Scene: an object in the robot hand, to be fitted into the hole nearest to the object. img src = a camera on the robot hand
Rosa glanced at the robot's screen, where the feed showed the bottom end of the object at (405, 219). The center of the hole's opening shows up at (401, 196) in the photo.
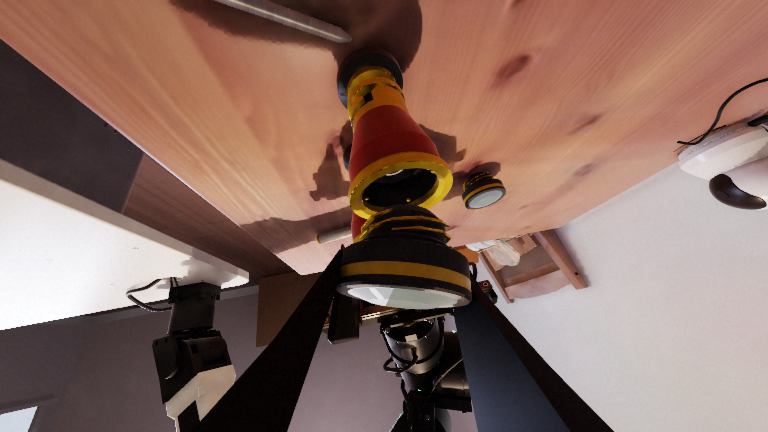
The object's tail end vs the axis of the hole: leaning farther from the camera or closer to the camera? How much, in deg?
4° closer

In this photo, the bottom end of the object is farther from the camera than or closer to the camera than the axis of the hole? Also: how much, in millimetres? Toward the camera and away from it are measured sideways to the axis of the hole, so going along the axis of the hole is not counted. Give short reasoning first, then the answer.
Leading end at (405, 219), hole at (401, 196)
Gap along the axis ≈ 15.4 mm
Pushed straight in, it lands at (398, 191)
Its miss has a component of 5.9 px closer to the camera
Scale that way ≈ 1.01 px/mm
Offset = 5.9 / 1.01 = 5.8 mm
Answer: 5.8 mm closer

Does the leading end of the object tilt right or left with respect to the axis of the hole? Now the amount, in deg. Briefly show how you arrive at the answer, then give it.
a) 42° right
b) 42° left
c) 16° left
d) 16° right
Leading end at (405, 219)
30 mm back along its center line: (401, 285)
If it were straight, that would be at (423, 284)
The difference has a component of 21.1 px left
At about 2.47 px/mm, that's 21.1 / 2.47 = 8.5 mm
Its tail end leans asin(8.5 / 30) = 16° that way, so its leading end points right
Answer: d

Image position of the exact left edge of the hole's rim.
(361, 208)

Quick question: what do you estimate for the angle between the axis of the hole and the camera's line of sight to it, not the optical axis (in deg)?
60

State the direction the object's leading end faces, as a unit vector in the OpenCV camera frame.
[0.10, -0.88, 0.46]

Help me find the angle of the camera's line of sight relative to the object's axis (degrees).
63
